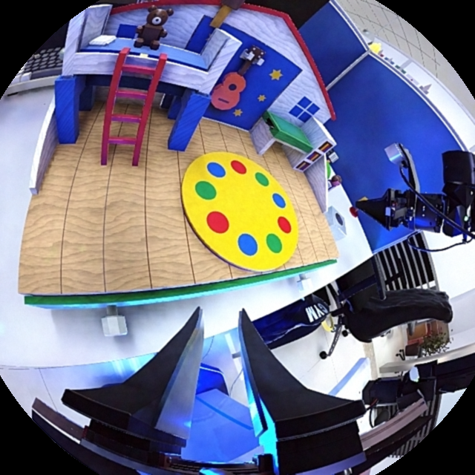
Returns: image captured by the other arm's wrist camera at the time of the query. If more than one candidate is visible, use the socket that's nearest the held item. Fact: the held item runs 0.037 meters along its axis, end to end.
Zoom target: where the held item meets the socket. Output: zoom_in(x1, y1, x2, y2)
zoom_in(290, 160, 390, 260)
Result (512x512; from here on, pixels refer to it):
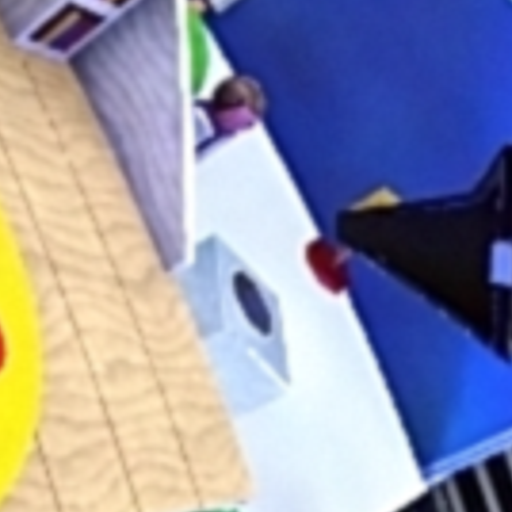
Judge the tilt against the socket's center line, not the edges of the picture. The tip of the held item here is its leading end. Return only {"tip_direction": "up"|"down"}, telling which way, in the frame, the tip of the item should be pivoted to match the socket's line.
{"tip_direction": "up"}
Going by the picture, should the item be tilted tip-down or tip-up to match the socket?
tip-up
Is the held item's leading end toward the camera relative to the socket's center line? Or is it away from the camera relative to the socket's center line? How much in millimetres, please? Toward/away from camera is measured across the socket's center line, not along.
Can't tell exactly from this view: probably between 18.0 mm toward and 0.0 mm. A closer look or another angle would help.
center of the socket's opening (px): [252, 303]
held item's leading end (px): [324, 269]
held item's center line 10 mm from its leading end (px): [343, 254]
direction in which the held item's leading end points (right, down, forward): [-0.33, 0.45, 0.83]
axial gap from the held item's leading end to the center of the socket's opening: 33.3 mm
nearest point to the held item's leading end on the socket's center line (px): [324, 262]
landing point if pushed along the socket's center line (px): [252, 309]
